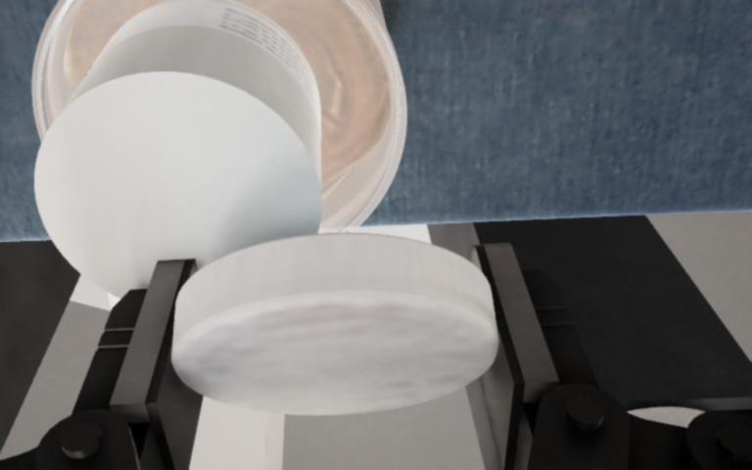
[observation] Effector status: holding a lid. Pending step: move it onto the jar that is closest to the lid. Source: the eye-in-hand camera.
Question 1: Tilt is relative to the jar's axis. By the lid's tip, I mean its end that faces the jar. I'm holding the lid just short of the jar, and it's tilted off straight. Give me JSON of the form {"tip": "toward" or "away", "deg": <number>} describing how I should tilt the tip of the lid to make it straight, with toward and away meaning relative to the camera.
{"tip": "away", "deg": 27}
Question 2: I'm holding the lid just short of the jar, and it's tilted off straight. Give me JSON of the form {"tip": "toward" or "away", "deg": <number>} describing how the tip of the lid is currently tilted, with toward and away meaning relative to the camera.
{"tip": "toward", "deg": 27}
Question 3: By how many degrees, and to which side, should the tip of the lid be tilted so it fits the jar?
5° to the right
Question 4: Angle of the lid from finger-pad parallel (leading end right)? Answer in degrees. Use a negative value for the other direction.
0
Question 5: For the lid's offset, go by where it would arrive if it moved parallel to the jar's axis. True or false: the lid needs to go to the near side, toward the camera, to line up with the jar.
True
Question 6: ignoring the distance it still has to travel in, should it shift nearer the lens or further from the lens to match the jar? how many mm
nearer the lens, 8.2 mm
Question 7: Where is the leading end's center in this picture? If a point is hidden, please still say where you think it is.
x=335, y=309
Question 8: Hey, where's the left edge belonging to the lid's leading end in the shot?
x=175, y=305
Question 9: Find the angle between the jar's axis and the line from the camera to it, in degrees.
32
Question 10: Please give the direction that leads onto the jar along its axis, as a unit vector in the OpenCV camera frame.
[-0.07, -0.54, 0.84]
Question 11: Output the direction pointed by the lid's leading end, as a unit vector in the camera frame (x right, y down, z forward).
[-0.06, -0.86, 0.50]
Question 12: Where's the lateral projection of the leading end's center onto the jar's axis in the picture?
x=167, y=251
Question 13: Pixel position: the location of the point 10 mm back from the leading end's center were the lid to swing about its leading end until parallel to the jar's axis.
x=337, y=349
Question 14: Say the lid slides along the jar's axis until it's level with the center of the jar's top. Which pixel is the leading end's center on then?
x=334, y=262
